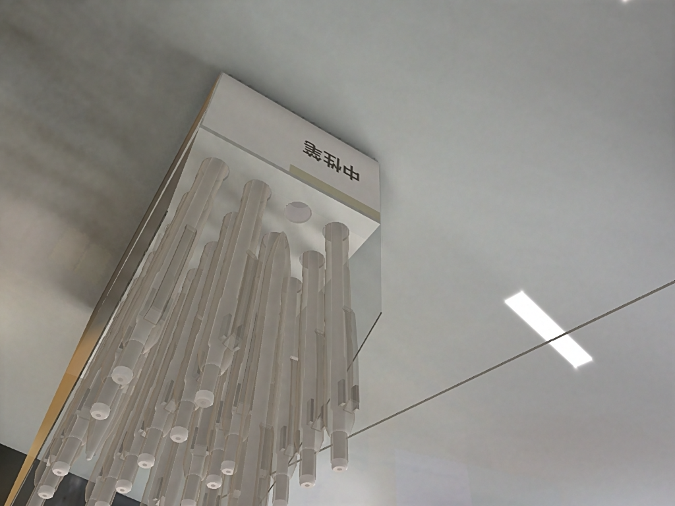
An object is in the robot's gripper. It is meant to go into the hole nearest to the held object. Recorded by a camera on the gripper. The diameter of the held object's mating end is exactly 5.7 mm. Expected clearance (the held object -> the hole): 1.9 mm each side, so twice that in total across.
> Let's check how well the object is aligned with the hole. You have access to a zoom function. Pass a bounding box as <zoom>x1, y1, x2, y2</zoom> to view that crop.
<zoom>240, 180, 360, 300</zoom>
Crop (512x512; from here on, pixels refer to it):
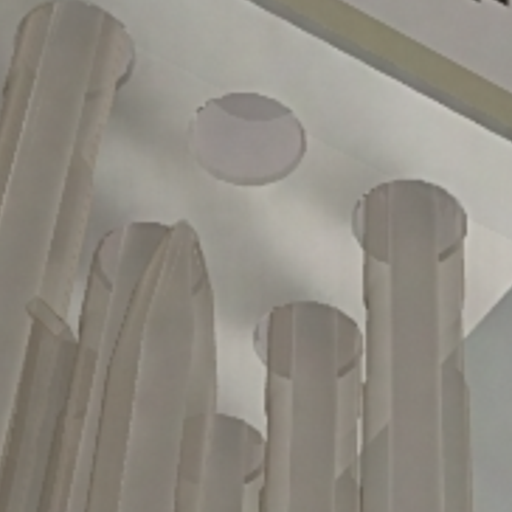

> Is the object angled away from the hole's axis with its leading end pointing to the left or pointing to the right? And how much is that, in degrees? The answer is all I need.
left, 1.4°

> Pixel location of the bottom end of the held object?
[183, 220]

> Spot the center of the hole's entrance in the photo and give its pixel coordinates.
[246, 139]

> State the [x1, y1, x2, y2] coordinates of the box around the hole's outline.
[192, 96, 300, 182]

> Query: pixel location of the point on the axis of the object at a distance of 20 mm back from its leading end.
[162, 379]

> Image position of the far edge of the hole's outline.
[239, 181]

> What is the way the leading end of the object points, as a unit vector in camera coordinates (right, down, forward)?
[0.01, -0.67, 0.75]

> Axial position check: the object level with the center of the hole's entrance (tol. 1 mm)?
no

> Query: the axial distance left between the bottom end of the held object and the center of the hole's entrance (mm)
8.3 mm

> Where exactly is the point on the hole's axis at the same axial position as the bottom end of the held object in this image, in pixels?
[237, 199]

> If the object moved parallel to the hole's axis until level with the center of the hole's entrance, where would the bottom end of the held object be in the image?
[193, 161]

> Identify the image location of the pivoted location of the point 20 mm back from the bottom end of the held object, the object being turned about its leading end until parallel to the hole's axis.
[156, 379]
